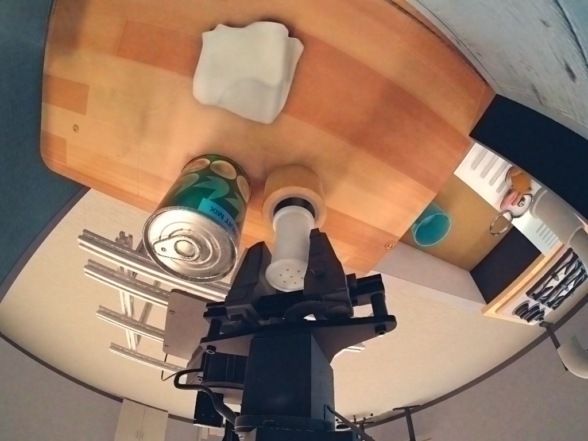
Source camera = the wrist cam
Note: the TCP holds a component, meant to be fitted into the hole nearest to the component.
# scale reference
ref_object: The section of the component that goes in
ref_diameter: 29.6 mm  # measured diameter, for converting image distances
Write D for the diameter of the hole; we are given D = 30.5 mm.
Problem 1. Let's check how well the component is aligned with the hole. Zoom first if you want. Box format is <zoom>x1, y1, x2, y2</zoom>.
<zoom>210, 160, 360, 310</zoom>
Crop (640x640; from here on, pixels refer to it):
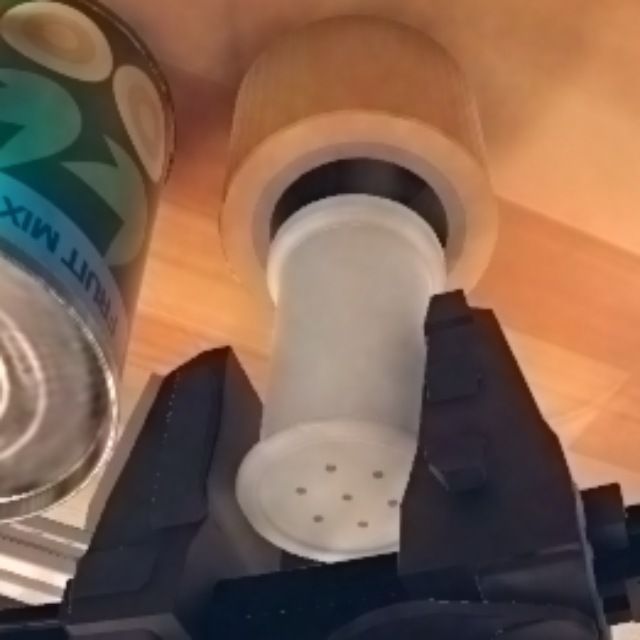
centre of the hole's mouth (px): (358, 233)
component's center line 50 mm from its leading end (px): (347, 495)
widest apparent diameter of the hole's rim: 178 px
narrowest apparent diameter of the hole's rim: 144 px
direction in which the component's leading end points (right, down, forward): [0.02, -0.62, 0.79]
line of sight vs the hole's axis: 36°
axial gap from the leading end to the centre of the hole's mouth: 5 mm
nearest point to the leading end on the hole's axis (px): (359, 252)
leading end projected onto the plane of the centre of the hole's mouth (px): (355, 244)

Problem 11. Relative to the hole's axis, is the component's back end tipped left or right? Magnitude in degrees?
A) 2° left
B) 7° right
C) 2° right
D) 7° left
A

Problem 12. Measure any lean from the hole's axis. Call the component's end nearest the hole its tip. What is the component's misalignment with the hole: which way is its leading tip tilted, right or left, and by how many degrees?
Right, 2 degrees

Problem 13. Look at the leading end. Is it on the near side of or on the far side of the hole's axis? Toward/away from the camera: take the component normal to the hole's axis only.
far side
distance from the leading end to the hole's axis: 2 mm
